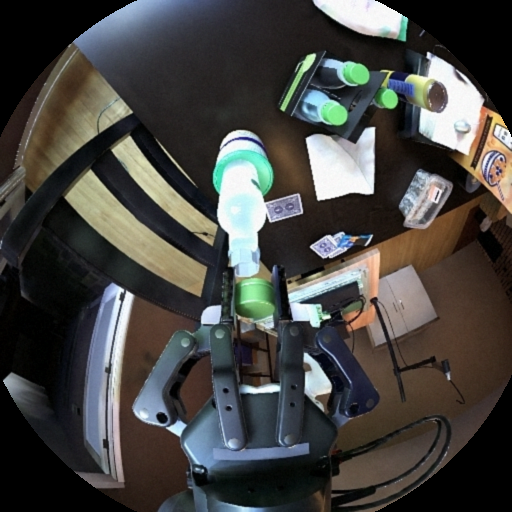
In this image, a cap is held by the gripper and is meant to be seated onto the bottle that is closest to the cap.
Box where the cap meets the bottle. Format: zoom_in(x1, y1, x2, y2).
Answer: zoom_in(200, 240, 310, 350)
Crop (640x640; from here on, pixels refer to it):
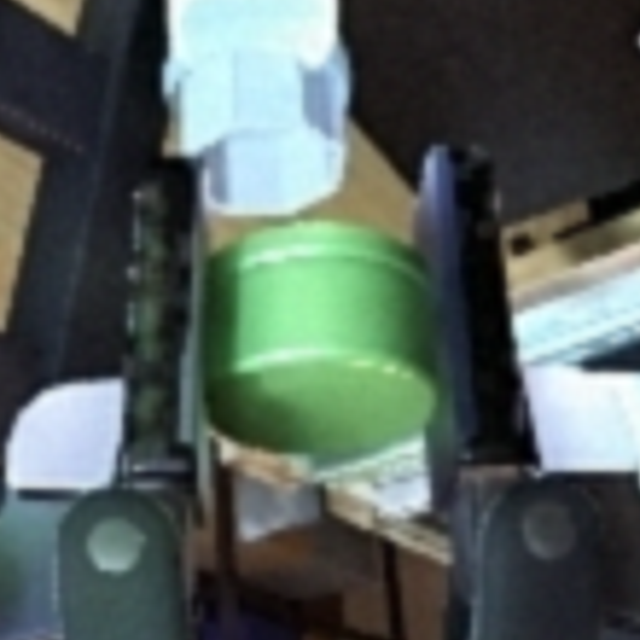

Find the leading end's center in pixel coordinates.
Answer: (315, 287)

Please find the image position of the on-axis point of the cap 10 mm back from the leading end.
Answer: (317, 364)

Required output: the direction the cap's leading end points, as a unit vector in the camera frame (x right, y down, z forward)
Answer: [-0.03, -0.76, 0.65]

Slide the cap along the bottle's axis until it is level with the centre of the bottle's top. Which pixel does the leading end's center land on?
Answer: (301, 145)

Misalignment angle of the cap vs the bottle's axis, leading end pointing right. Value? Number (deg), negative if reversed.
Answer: +3

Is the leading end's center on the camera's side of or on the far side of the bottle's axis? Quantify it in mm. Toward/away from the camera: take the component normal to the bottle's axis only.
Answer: 4.8 mm to the camera's side

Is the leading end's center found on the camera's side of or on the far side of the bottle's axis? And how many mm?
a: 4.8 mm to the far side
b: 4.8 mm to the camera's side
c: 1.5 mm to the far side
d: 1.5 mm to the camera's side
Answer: b

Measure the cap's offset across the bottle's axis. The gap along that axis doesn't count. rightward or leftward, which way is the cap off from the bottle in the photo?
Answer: rightward

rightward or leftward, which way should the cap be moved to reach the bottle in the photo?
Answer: leftward

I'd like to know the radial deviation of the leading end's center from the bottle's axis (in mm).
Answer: 7.0
